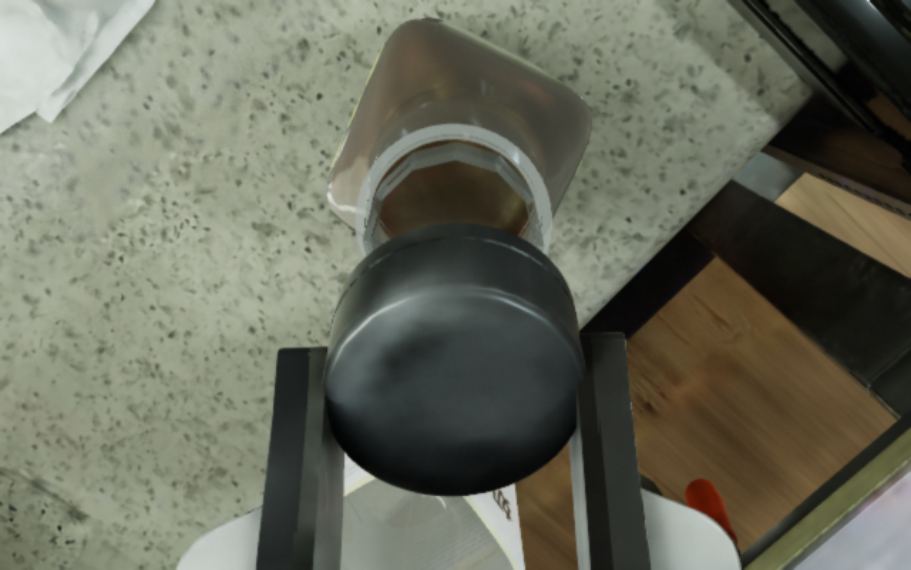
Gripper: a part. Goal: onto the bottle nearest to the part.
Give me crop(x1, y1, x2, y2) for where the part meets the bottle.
crop(300, 80, 790, 570)
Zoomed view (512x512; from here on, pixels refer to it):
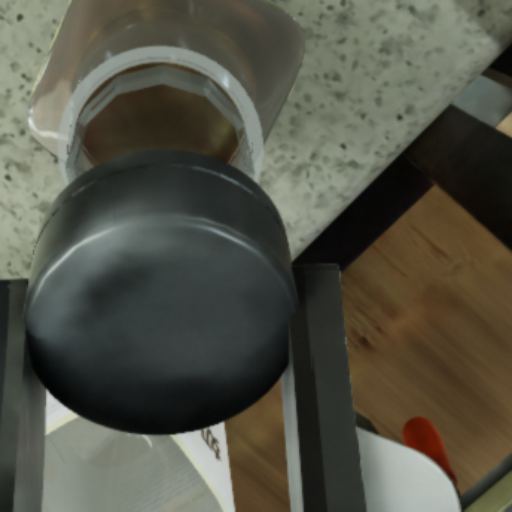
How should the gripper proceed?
Tilt the part's rear end 15° toward the viewer, pivoting on its leading end. Move the part 7.5 mm toward the viewer. Then guide it straight on.
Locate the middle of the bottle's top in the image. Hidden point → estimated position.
[160, 171]
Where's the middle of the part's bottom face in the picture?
[160, 260]
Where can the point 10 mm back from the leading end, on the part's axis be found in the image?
[160, 300]
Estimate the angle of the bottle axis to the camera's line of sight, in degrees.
14°
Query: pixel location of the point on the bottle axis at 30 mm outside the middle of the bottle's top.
[158, 220]
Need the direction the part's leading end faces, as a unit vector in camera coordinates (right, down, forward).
[0.01, -0.52, 0.85]
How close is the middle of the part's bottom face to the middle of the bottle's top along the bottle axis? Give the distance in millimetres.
Hard to tell when looking along the axis: roughly 19 to 36 mm. A side view would settle it.
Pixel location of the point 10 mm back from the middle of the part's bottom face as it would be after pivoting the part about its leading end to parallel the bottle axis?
[160, 283]
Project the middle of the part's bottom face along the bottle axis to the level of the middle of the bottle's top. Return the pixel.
[162, 212]
